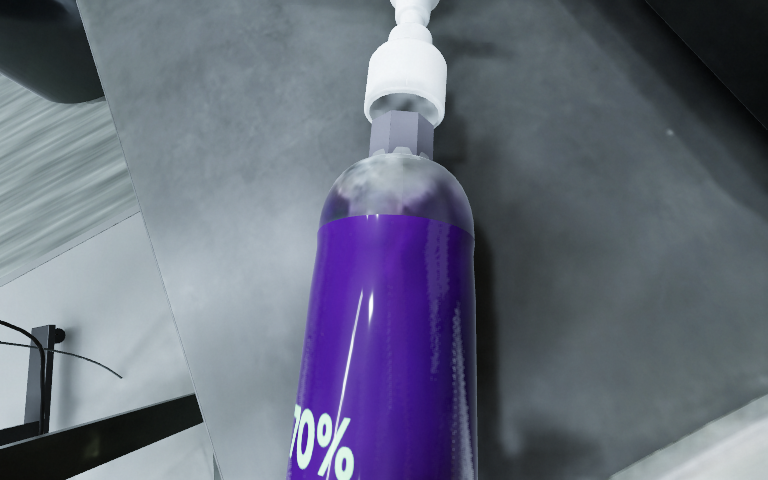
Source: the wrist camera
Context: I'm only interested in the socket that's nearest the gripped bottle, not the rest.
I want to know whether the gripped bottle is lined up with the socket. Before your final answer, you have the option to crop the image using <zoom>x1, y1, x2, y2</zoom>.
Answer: <zoom>240, 0, 620, 380</zoom>
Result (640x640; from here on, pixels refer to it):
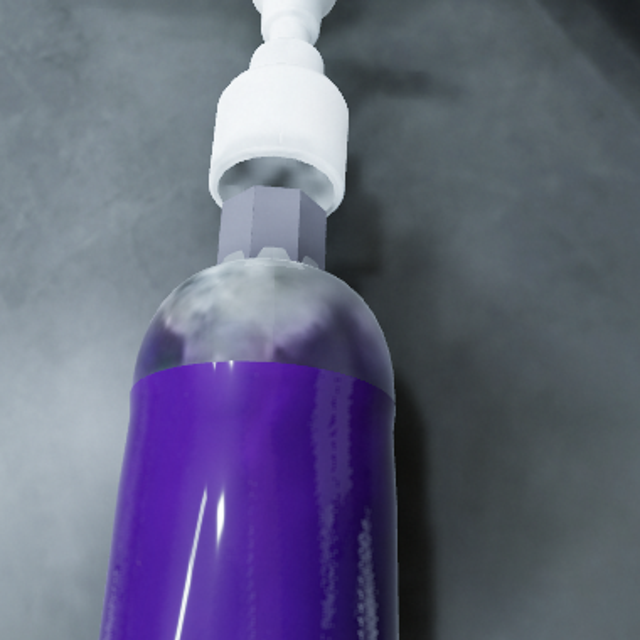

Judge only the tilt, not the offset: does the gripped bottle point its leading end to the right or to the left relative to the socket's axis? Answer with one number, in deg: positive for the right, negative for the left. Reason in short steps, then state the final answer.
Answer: Leading end at (272, 219)
50 mm back along its center line: (259, 461)
If it were straight, that would be at (251, 464)
The difference has a component of 7.4 px to the right
At about 5.54 px/mm, that's 7.4 / 5.54 = 1.3 mm
Its back end leans asin(1.3 / 50) = 1° that way, so its leading end points to the left
Final answer: -1

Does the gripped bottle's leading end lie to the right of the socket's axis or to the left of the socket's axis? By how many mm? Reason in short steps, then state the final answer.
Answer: Leading end at (272, 219), socket at (275, 193)
Gap along the axis ≈ 4.1 mm
Pushed straight in, it lands at (274, 201)
Its miss has a component of 0.9 px to the left
Scale that way ≈ 4.95 px/mm
Offset = 0.9 / 4.95 = 0.2 mm
Final answer: Left, 0.2 mm

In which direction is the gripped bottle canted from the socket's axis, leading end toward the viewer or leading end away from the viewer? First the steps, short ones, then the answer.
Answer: If it were straight, the gripped bottle would be seen about 59° from end-on
It's seen about 55° from end-on
Its back end leans 59 - 55 = 4° toward the viewer, so its leading end points away from the viewer
Final answer: Away

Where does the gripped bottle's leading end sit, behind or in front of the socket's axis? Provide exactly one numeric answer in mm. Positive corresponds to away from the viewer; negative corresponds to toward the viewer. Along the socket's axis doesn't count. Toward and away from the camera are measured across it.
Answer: 2.8

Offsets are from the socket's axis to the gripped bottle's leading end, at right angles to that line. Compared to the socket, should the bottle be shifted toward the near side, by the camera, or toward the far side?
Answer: Toward the near side, 2.8 mm.
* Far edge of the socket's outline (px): (273, 224)
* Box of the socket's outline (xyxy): [217, 155, 333, 224]
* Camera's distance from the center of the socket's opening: 12.6 cm
